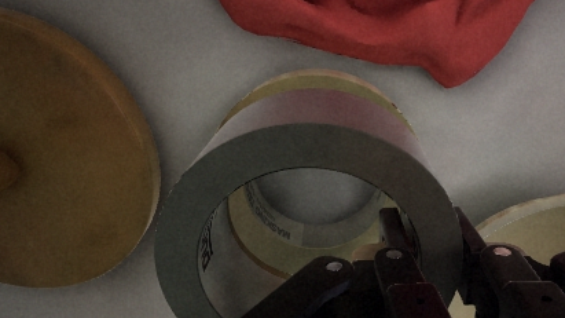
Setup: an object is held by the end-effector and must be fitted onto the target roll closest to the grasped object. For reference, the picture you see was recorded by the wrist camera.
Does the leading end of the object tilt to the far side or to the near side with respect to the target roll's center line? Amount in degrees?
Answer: 0°
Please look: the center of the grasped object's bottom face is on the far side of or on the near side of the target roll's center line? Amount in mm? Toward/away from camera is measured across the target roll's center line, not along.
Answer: 6.7 mm to the near side
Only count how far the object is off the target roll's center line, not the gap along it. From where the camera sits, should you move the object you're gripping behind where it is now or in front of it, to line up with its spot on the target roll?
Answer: Behind
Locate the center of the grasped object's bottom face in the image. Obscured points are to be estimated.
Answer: (314, 206)
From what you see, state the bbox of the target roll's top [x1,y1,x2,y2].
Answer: [205, 75, 426, 277]
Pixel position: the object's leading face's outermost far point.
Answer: (306, 301)
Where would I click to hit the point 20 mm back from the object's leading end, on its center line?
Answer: (313, 229)
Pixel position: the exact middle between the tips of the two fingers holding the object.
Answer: (418, 230)
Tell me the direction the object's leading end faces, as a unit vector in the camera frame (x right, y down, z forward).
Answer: [0.00, -0.42, 0.91]
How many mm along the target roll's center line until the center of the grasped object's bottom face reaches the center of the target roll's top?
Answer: 34.9 mm
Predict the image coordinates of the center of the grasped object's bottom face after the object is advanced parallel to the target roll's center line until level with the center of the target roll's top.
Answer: (317, 175)
